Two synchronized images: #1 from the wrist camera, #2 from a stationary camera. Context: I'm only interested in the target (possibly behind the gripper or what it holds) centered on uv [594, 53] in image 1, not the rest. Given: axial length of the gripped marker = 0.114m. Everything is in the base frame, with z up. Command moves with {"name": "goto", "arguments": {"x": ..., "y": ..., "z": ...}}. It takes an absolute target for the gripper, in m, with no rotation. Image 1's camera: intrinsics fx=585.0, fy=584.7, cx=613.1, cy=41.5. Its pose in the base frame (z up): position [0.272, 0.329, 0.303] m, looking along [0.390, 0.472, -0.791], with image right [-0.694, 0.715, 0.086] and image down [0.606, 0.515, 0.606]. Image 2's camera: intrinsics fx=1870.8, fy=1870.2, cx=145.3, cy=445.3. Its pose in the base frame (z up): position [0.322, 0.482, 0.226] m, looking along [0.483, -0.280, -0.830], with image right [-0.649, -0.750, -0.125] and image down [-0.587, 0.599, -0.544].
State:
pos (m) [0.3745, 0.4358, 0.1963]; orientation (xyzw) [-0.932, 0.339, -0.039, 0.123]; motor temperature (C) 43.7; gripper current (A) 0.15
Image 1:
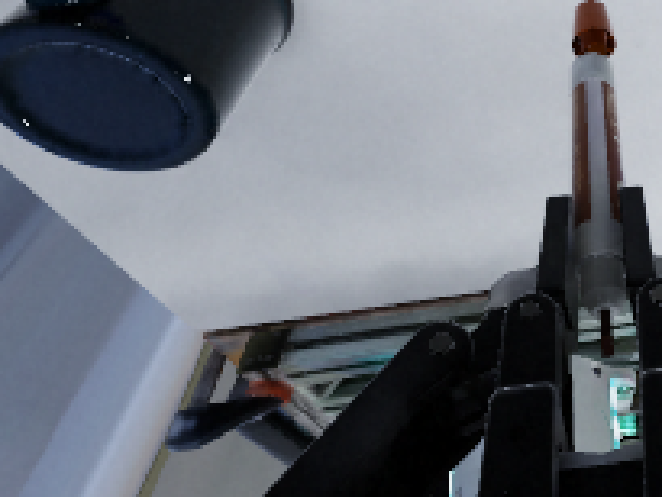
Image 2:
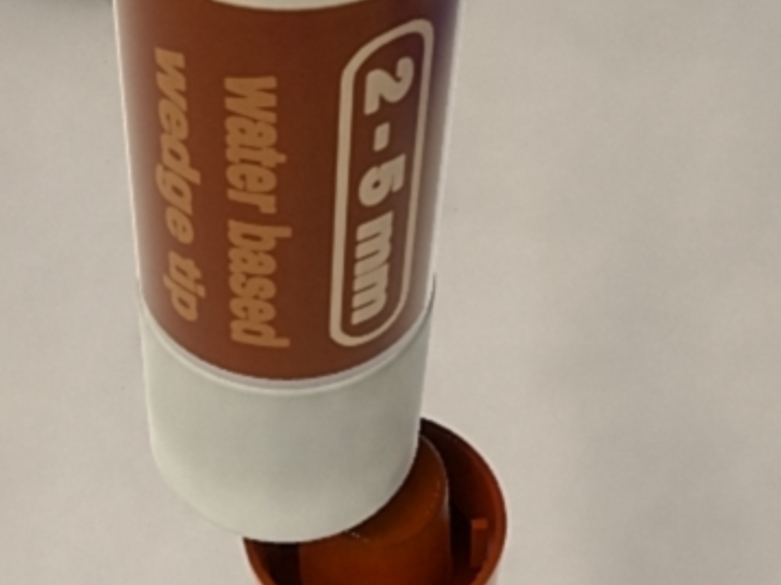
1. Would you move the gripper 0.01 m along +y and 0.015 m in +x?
{"name": "goto", "arguments": {"x": 0.3895, "y": 0.4458, "z": 0.1963}}
